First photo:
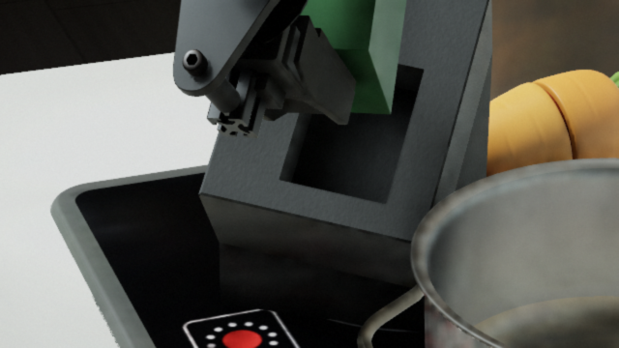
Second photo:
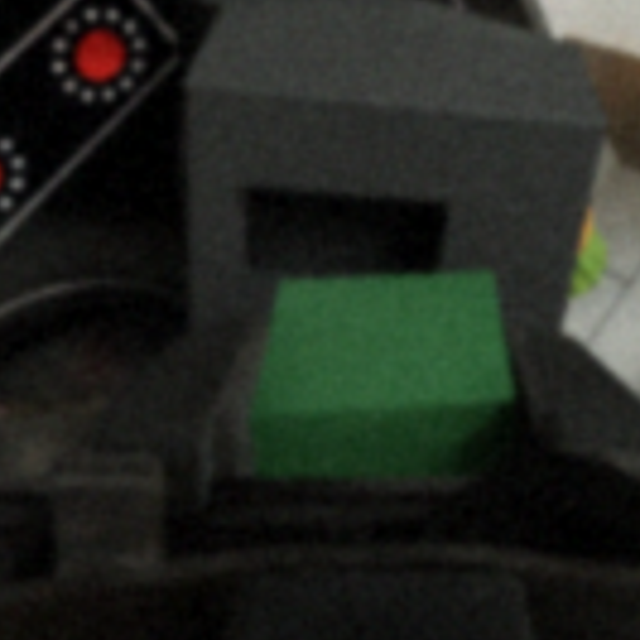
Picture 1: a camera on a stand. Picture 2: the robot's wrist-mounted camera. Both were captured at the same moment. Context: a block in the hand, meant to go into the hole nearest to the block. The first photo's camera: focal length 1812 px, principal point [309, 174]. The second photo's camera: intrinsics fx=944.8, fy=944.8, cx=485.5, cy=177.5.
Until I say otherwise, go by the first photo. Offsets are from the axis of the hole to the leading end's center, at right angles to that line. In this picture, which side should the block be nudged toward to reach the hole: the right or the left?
It should be nudged toward the left.

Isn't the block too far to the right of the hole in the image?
Yes

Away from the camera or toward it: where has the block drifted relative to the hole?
Away from it

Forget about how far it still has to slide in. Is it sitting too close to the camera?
No

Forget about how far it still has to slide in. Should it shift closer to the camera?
Yes

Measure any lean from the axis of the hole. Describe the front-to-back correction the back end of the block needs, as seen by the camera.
Leaning toward the camera

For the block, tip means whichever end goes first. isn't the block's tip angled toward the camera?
yes

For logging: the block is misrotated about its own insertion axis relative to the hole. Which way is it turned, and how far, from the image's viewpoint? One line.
counterclockwise 7.8 degrees

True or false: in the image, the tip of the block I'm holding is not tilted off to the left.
True

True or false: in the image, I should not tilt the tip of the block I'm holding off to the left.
False

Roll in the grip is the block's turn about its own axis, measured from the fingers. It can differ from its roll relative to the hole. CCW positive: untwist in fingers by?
-4.7°

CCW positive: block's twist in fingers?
+4.7°

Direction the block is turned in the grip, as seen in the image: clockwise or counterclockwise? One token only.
counterclockwise
